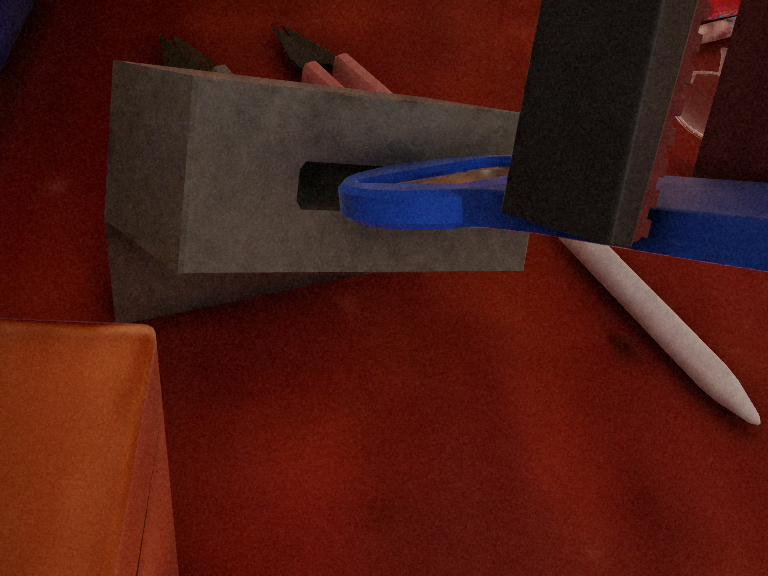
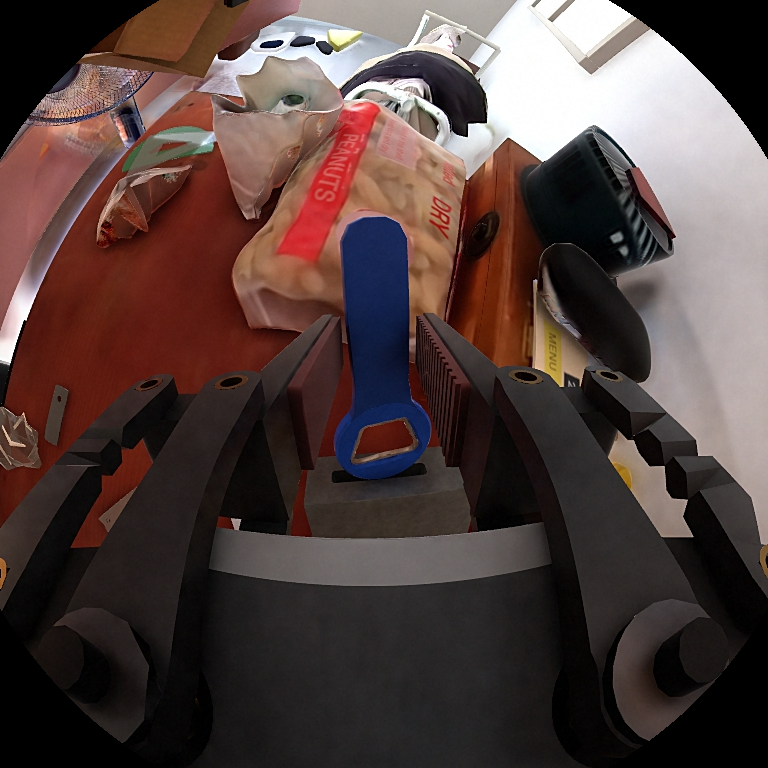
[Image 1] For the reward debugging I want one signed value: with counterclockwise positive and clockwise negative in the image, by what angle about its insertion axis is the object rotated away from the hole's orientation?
11°
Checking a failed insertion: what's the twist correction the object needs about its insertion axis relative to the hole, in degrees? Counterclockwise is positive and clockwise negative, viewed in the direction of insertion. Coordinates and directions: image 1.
-11°
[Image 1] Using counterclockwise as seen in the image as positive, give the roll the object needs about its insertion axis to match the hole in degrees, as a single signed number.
-11
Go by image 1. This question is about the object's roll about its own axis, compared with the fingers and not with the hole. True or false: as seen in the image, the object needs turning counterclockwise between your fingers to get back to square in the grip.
False
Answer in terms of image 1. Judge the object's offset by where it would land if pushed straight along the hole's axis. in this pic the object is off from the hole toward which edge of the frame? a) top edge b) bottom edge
a
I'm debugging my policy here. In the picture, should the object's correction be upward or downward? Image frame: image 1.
Downward
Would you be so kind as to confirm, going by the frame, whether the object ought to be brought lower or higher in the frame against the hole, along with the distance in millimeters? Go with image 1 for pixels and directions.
Lower, 1.6 mm
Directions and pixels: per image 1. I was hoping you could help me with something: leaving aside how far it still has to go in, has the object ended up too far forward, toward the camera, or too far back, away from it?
forward
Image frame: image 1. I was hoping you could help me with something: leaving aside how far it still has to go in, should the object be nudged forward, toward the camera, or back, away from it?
back
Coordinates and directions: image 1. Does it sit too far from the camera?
No.
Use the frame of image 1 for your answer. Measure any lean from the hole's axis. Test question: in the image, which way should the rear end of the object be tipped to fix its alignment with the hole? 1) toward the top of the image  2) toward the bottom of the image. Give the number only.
2
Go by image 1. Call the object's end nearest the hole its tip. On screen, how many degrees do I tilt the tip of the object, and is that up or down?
6°, up
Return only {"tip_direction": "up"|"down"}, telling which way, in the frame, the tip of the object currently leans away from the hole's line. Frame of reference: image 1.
{"tip_direction": "down"}
